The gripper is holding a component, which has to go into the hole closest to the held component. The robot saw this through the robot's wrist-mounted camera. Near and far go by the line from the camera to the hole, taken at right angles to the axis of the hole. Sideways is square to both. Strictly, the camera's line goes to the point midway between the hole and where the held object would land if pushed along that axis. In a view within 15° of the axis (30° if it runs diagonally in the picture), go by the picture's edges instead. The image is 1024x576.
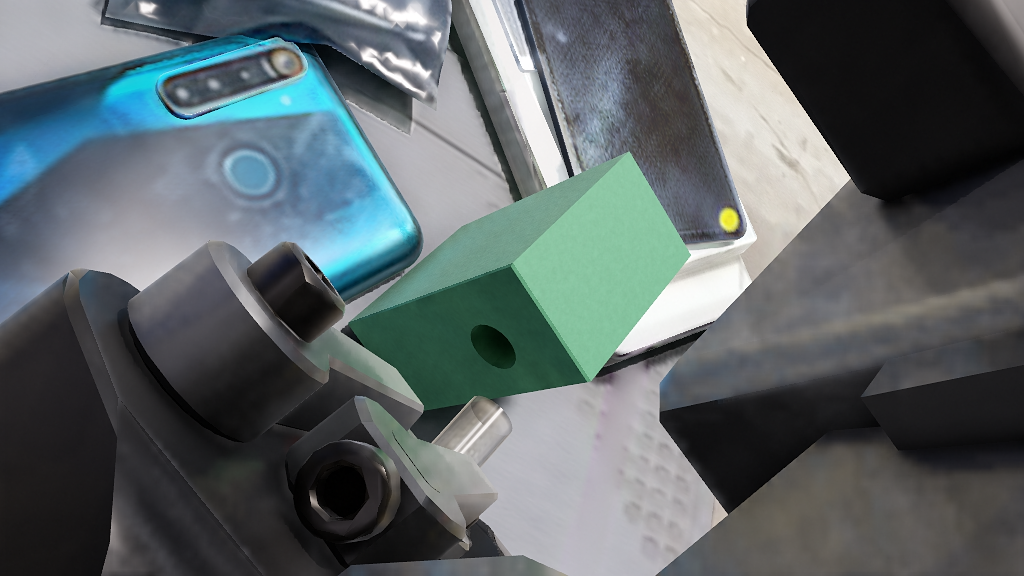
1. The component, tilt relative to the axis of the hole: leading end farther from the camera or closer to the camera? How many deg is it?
3° closer
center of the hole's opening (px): (492, 347)
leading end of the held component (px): (491, 415)
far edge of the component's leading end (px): (482, 424)
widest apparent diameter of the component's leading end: 52 px
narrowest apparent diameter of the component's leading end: 25 px
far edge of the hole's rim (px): (482, 358)
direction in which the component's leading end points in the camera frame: [0.58, -0.57, 0.58]
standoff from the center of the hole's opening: 13 mm
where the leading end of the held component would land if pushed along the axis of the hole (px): (526, 376)
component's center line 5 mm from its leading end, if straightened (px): (477, 431)
